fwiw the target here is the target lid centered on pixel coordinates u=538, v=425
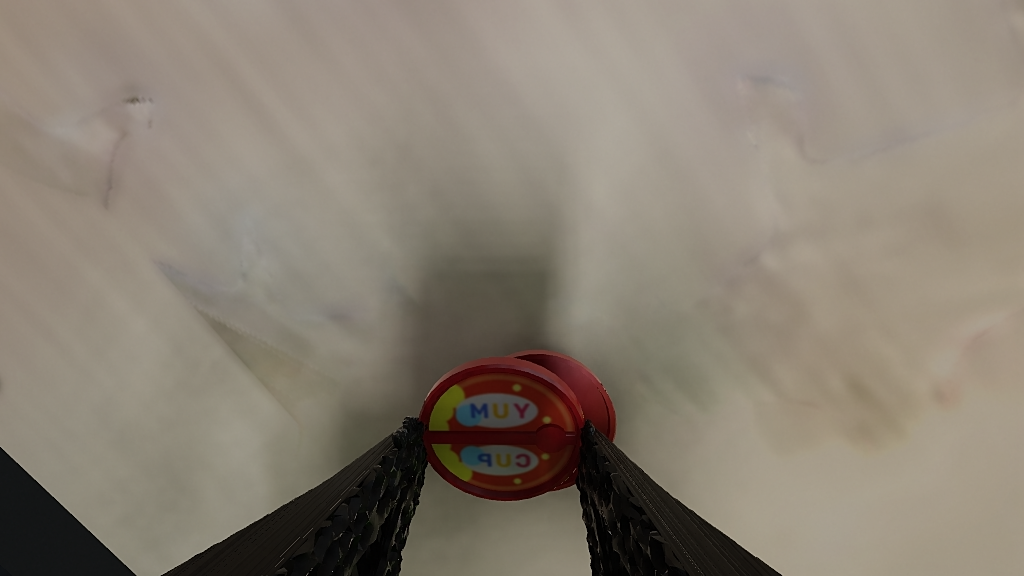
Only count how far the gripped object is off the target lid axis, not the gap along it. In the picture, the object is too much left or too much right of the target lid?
Too much left
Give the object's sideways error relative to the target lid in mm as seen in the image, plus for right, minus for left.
-11 mm
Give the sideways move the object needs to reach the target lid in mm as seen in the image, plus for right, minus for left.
+11 mm
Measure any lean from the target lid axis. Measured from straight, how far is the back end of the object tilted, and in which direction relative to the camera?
8°, away from the camera
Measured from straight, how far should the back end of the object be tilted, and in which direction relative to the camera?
8°, toward the camera
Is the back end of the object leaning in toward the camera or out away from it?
away
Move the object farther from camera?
Yes
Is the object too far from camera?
No
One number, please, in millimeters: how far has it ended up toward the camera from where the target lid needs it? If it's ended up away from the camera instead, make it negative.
+3 mm
